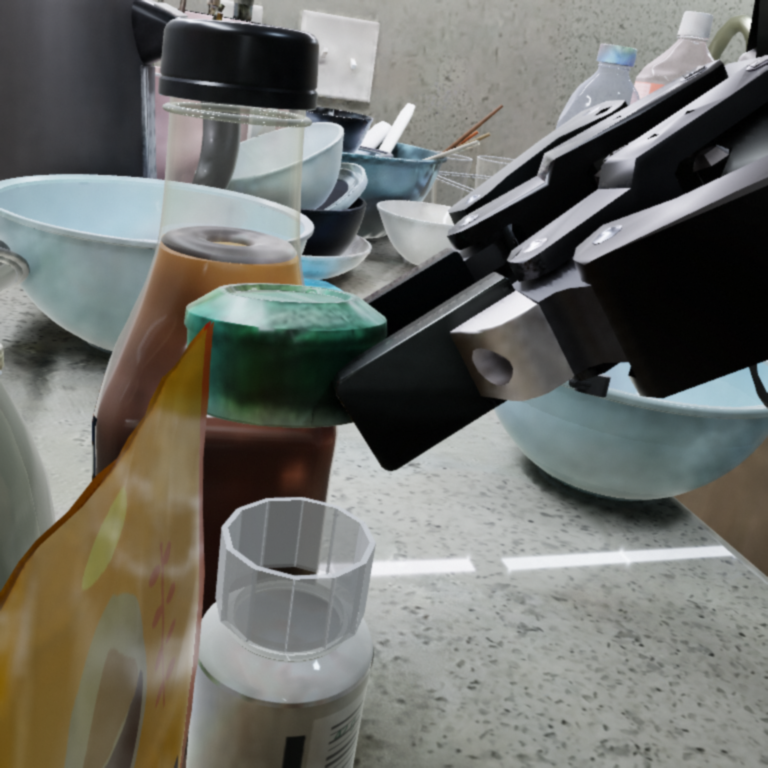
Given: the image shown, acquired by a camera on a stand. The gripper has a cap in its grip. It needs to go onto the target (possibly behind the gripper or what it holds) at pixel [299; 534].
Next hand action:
Tilt the cap's back end 3.7° right and 7.4° toward the camera, pivoting on its bottom. Move the cap 6.7 mm right and 1.4 mm toward the camera. Then slide it straight on.
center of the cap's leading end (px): [283, 402]
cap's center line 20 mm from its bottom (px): [287, 307]
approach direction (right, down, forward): [-0.14, 0.92, 0.35]
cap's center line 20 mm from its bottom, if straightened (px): [293, 310]
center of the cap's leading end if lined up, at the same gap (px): [315, 409]
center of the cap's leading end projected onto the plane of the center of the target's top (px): [269, 528]
